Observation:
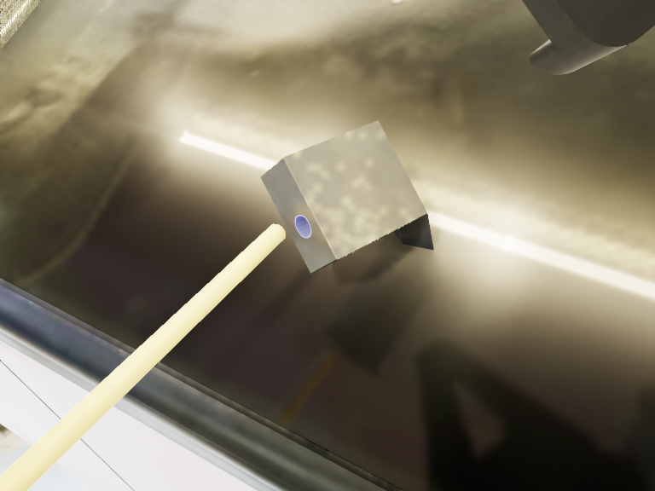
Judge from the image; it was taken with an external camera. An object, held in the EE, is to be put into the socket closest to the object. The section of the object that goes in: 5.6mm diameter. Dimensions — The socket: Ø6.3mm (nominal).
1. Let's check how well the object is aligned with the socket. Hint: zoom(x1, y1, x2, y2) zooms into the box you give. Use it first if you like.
zoom(210, 190, 330, 310)
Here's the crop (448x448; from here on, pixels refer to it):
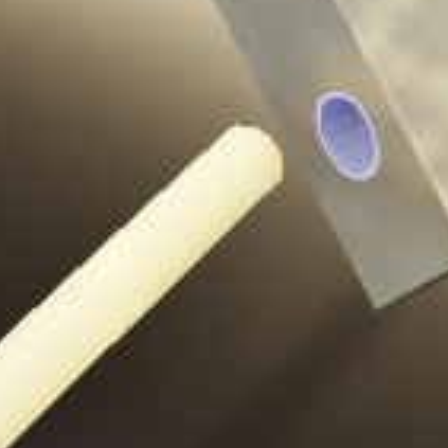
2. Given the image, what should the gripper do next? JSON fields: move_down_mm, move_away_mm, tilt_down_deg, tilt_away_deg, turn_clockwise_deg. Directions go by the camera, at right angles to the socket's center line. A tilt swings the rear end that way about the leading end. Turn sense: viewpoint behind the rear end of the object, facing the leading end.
{"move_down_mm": 2.0, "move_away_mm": -6.5, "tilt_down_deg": -17, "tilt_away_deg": -7, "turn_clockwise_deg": 0}
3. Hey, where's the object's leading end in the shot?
[264, 145]
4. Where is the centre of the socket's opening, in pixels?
[347, 135]
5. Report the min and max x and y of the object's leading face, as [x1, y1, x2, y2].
[237, 117, 291, 173]
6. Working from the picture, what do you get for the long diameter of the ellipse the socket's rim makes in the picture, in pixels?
84
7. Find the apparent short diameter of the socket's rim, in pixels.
48
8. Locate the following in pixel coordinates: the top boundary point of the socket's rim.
[329, 96]
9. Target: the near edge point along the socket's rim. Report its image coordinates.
[369, 125]
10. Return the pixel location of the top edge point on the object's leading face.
[241, 118]
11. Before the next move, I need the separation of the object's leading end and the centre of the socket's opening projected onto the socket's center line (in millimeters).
2.8
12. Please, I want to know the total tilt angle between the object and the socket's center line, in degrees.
18
